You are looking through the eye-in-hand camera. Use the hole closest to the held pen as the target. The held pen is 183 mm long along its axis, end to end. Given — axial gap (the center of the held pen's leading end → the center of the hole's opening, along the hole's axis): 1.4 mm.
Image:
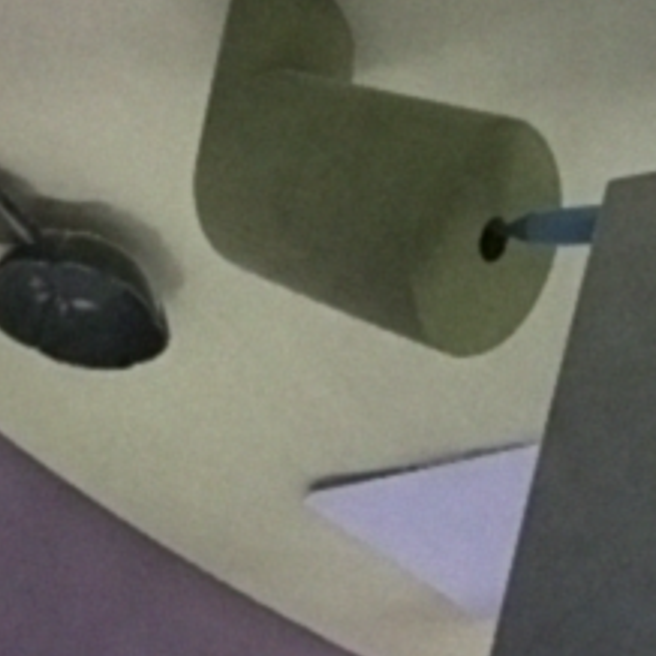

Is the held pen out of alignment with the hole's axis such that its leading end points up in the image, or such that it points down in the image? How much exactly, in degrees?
down, 16 deg
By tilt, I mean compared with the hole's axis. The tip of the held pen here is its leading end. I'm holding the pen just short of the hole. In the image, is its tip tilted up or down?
Down
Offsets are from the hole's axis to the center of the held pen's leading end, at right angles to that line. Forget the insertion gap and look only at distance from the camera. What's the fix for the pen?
Move it away from the camera.
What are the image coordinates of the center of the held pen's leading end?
(495,231)
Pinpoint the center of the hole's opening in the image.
(494,239)
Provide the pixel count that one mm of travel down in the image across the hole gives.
5.4
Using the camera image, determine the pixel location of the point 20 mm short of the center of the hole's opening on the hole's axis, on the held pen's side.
(584,265)
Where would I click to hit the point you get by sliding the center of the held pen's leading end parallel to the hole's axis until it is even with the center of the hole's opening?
(489,230)
